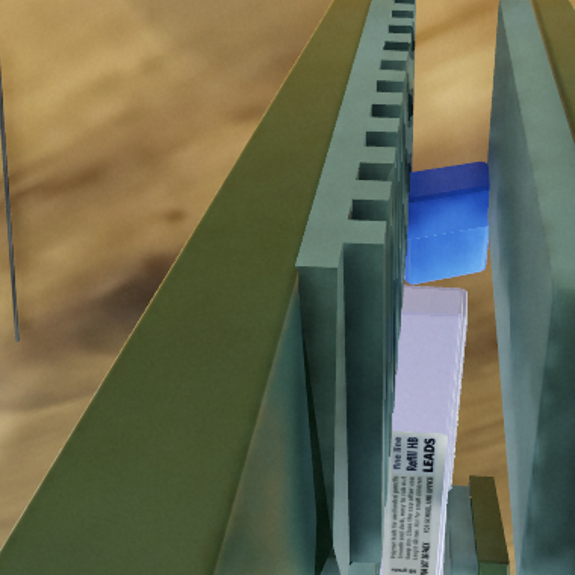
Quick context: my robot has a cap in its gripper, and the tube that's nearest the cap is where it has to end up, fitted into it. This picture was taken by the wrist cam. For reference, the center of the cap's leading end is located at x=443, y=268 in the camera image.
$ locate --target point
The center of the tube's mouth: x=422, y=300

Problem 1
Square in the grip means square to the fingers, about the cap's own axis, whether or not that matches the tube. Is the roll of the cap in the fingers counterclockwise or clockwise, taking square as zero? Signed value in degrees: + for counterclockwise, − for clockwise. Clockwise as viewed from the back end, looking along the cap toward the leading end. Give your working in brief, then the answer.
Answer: Across its leading end, its midline runs from x=403, y=276 to x=481, y=261
Square in the fingers, that would run from x=401, y=267 to x=484, y=270
So it's rolled about 18° counterclockwise
=> +18
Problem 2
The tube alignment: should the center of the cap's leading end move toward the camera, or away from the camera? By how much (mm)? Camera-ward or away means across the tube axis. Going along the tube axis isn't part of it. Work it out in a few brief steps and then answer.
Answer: Leading end at x=443, y=268, tube at x=422, y=300
Gap along the axis ≈ 5.7 mm
Pushed straight in, it lands at x=440, y=304
Its miss has a component of 3.0 px toward the camera
Scale that way ≈ 6.39 px/mm
Offset = 3.0 / 6.39 = 0.5 mm
=> 0.5 mm away
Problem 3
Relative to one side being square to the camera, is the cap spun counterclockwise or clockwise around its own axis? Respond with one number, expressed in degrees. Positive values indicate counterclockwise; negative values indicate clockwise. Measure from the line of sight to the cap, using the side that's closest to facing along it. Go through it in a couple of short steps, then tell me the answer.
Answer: Across its leading end, its midline runs from x=403, y=276 to x=481, y=261
Square to the camera, that would run from x=401, y=266 to x=484, y=271
So it's rolled about 19° counterclockwise
=> +19
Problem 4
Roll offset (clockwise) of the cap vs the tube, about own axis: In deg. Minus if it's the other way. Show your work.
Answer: Across its leading end, its midline runs from x=403, y=276 to x=481, y=261
Matched to the tube, that would run from x=401, y=267 to x=484, y=270
So it's rolled about 18° counterclockwise
=> -18
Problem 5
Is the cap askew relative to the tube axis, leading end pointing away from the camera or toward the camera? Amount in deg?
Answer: 1° toward
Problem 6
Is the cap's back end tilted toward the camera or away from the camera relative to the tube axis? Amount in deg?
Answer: 1° away
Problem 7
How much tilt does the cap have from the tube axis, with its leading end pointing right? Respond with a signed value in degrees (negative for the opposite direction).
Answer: +1
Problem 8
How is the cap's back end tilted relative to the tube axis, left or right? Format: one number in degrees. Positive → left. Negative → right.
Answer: +1
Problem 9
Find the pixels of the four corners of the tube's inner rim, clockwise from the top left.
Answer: x=383, y=286, x=462, y=290, x=463, y=314, x=380, y=310
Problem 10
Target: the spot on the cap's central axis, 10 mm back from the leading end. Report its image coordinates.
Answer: x=446, y=199
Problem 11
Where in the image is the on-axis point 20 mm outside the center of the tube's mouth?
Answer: x=428, y=163
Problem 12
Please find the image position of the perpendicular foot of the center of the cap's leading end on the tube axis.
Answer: x=424, y=264
